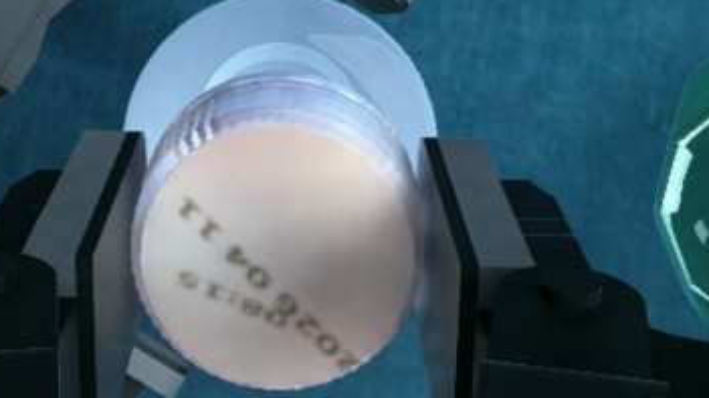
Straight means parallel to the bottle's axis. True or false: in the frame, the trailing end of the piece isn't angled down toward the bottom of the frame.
False
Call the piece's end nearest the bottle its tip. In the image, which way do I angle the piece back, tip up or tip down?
Tip down
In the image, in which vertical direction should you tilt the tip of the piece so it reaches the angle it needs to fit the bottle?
Down
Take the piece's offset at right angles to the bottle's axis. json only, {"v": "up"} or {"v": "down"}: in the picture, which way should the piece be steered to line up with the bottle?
{"v": "up"}
